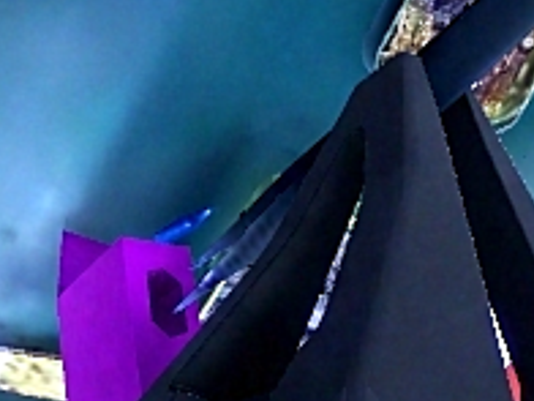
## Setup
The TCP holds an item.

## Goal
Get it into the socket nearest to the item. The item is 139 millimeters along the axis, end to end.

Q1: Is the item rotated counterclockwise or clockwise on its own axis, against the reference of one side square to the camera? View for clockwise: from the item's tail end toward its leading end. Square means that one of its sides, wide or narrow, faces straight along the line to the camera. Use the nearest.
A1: counterclockwise
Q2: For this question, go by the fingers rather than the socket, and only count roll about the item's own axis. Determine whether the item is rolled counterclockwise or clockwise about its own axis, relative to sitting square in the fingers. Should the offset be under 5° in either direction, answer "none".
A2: clockwise
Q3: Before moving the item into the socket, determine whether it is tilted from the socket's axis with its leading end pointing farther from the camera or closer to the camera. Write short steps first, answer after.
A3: If it were straight, the item would be seen about 38° from end-on
It's seen about 35° from end-on
Its tail end leans 38 - 35 = 3° closer to the camera, so its leading end points farther from the camera
Answer: farther
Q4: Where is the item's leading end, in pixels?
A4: [182, 290]
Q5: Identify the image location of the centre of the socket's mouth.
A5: [166, 302]
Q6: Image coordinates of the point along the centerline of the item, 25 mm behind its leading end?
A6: [233, 249]
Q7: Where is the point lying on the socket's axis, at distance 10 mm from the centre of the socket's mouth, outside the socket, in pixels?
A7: [186, 287]
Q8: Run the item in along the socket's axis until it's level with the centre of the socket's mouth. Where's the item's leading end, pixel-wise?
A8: [171, 298]
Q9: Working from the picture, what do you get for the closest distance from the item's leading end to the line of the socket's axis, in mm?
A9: 1.8
